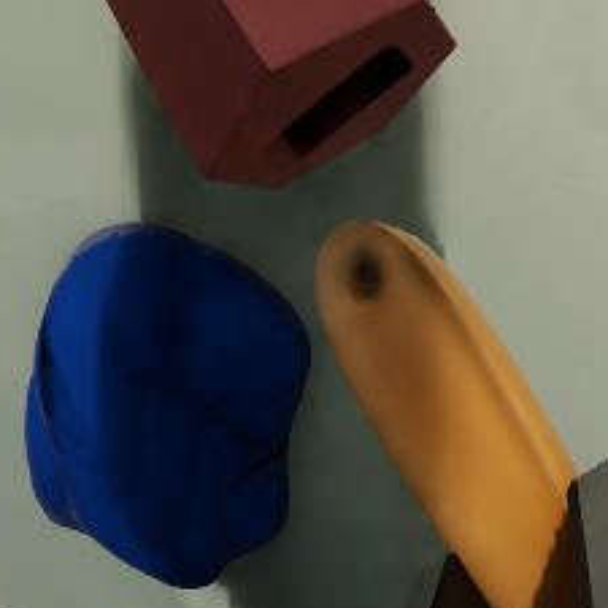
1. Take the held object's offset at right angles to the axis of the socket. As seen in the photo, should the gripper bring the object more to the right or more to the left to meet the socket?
It should bring it more to the right.
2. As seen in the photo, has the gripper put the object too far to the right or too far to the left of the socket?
It has put it too far to the left.
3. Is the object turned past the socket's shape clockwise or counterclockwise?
counterclockwise
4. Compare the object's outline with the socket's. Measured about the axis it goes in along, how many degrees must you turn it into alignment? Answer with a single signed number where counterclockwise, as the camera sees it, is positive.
-6 degrees
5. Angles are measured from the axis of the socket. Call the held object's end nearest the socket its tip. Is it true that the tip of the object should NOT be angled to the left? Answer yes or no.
no
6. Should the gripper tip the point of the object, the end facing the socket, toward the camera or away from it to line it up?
Toward the camera
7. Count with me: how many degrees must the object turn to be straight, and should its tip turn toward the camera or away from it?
18 degrees, toward the camera.
